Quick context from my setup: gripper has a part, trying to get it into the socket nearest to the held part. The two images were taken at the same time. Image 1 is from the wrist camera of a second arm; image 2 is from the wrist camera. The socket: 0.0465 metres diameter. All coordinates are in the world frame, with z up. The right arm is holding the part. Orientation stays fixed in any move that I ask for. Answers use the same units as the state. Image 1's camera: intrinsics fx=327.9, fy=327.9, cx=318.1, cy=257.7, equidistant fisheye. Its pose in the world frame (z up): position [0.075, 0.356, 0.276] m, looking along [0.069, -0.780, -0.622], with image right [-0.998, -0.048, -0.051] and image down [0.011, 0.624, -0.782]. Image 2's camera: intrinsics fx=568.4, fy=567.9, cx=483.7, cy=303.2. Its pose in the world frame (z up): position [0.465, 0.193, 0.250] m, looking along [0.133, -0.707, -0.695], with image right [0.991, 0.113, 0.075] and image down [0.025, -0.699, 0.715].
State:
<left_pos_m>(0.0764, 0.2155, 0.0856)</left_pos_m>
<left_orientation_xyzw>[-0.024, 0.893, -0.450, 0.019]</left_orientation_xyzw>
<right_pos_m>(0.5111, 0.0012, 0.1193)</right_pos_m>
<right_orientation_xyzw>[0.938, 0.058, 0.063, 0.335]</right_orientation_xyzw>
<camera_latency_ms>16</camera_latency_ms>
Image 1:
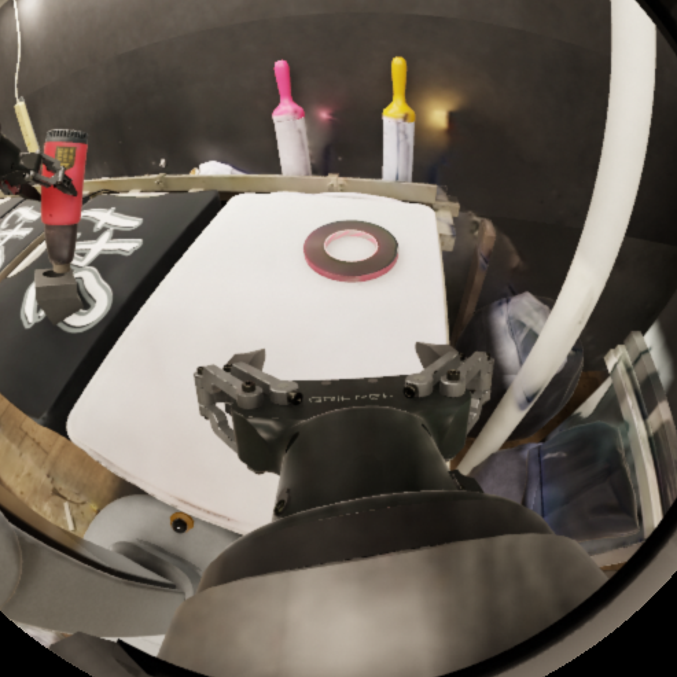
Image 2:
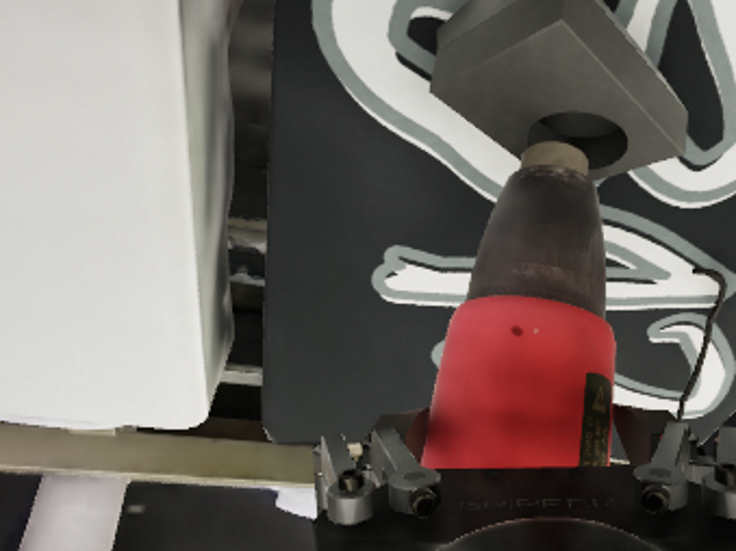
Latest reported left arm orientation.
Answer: [-0.024, 0.893, -0.450, 0.019]

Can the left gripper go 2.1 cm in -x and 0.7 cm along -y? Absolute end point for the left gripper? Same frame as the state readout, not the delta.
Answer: (0.0554, 0.2085, 0.0856)
